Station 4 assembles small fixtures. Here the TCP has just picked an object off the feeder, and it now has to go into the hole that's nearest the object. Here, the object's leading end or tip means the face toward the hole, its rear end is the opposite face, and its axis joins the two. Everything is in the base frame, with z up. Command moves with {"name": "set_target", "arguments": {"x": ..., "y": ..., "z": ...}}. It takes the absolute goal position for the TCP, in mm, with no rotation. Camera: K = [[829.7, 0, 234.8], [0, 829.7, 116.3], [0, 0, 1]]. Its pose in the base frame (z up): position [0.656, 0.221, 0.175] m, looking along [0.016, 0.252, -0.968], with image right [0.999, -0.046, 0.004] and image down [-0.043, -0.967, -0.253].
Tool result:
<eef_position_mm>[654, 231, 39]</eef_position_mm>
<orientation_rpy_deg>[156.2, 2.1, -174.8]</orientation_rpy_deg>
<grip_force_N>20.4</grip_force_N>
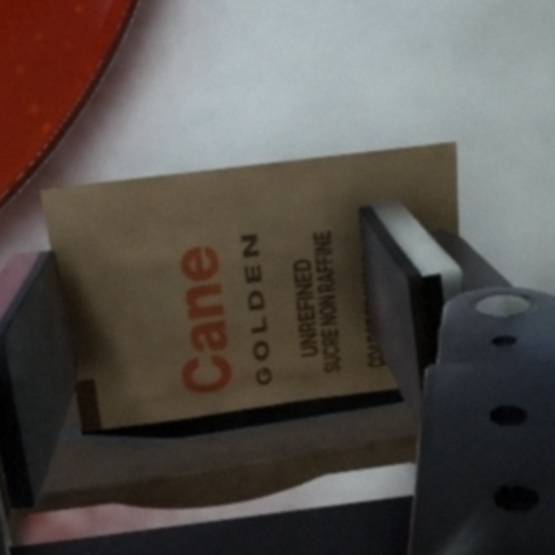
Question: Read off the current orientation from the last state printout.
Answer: [156.2, 2.1, -174.8]
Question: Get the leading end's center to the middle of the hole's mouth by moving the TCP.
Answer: {"name": "set_target", "arguments": {"x": 655, "y": 230, "z": 30}}
